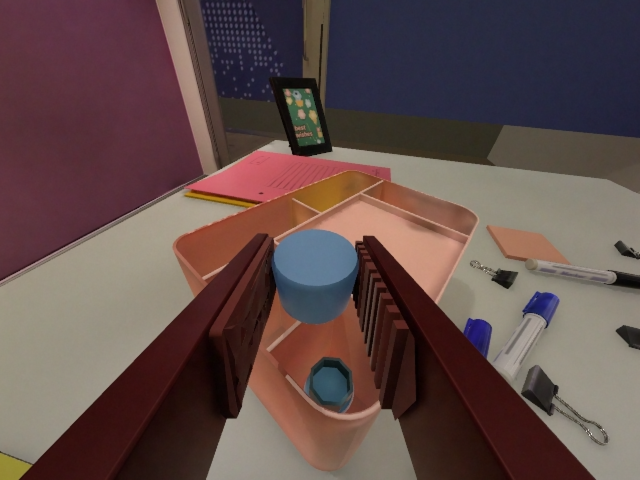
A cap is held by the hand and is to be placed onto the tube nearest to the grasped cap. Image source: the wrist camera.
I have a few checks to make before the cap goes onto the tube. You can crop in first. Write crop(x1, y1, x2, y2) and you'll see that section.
crop(160, 200, 440, 480)
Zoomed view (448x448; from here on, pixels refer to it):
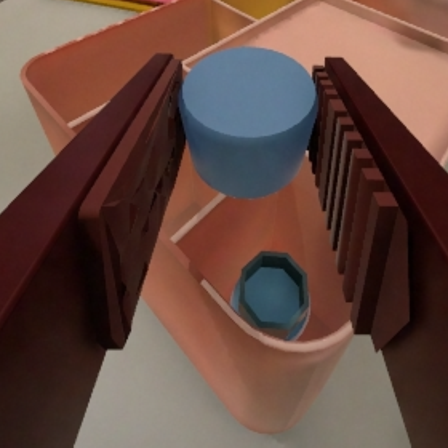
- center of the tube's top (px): (274, 287)
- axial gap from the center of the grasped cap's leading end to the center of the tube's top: 43.7 mm
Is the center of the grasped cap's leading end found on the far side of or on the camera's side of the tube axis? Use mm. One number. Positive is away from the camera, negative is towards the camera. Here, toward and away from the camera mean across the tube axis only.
11.1
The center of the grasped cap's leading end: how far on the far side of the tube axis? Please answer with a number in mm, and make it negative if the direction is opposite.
11.1
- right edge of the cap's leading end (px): (302, 159)
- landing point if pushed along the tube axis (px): (241, 241)
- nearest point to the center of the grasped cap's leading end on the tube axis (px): (292, 202)
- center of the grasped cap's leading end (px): (247, 151)
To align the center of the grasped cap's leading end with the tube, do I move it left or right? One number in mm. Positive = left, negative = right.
-11.3
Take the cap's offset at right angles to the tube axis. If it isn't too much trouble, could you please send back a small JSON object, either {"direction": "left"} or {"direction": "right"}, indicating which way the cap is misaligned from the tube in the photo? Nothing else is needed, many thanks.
{"direction": "left"}
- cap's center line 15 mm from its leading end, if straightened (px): (250, 105)
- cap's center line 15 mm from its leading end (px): (248, 106)
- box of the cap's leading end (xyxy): [192, 112, 301, 202]
